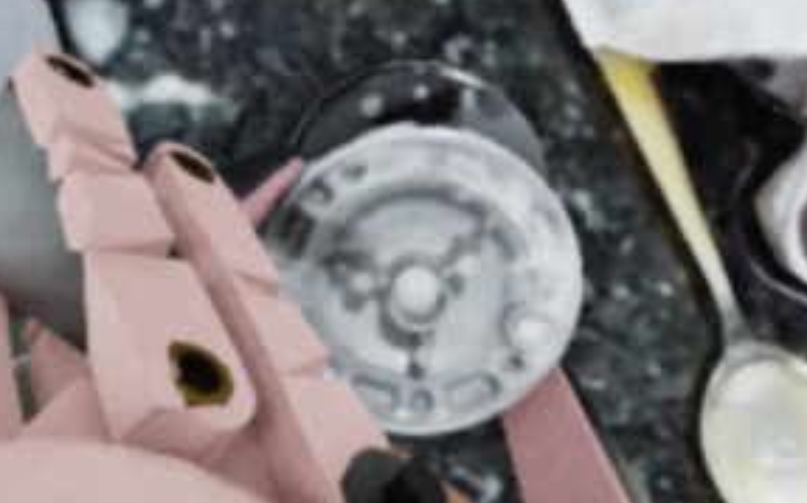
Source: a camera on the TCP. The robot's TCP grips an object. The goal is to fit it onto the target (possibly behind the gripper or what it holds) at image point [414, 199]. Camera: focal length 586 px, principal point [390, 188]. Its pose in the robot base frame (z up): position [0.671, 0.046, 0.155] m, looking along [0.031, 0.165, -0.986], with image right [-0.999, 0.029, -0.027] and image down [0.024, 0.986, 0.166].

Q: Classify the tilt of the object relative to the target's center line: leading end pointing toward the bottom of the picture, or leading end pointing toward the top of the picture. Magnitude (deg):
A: Up, 3.1°
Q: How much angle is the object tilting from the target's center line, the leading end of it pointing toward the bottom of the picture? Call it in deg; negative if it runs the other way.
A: -3.1
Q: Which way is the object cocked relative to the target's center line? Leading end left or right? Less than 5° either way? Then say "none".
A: none
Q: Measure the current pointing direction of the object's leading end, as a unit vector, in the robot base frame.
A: [0.00, -0.05, -1.00]
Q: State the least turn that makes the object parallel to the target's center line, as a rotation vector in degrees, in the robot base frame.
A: [3, 0, 0]
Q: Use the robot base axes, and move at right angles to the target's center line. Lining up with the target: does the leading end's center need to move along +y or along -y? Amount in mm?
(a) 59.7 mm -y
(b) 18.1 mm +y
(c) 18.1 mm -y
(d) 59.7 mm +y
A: c
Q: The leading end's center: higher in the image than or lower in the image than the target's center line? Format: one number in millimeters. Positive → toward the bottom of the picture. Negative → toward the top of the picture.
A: 18.1
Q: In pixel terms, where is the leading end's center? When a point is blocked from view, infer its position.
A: [416, 272]
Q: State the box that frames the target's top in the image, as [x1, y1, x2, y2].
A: [283, 64, 547, 324]
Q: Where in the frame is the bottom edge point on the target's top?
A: [413, 326]
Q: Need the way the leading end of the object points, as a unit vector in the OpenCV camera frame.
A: [0.03, -0.22, 0.98]
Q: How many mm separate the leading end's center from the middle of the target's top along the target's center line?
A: Unclear when looking along the axis: probably 0 to 12 mm. A side view would help.
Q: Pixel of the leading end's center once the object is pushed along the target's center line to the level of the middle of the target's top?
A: [415, 267]
